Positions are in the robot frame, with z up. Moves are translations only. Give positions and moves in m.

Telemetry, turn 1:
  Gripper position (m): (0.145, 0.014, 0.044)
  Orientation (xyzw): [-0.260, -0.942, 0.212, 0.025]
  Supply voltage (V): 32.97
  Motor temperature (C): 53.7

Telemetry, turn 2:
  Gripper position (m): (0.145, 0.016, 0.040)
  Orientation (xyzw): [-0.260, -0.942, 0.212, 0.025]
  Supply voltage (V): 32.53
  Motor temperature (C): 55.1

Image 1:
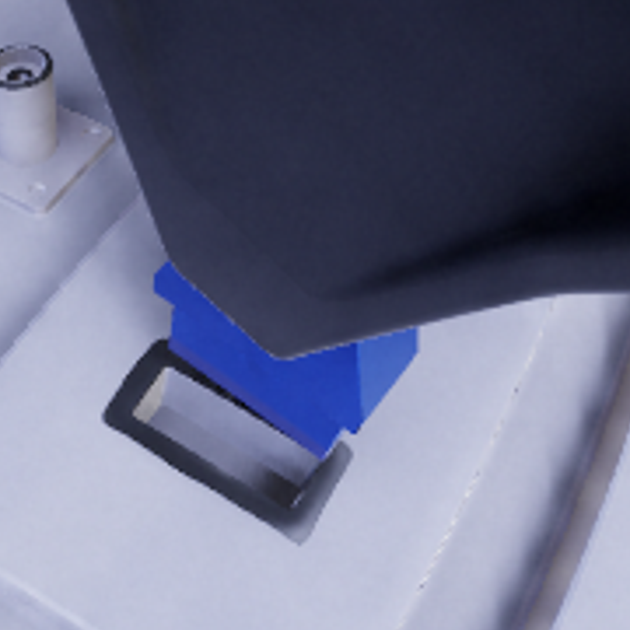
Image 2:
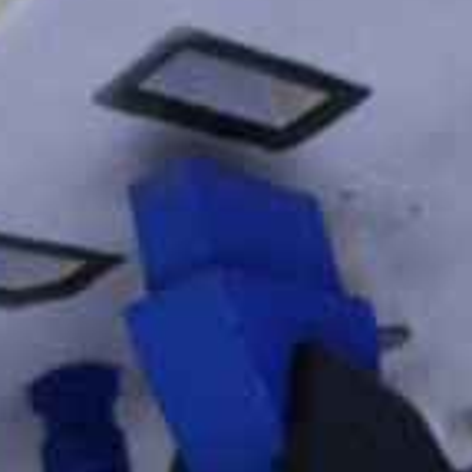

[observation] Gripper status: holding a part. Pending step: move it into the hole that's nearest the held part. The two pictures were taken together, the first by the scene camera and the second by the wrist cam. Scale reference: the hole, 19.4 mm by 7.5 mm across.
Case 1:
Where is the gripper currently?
(0.145, 0.016, 0.040)
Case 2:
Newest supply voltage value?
32.53 V
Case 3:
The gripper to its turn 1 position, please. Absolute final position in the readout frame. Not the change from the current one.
(0.145, 0.014, 0.044)
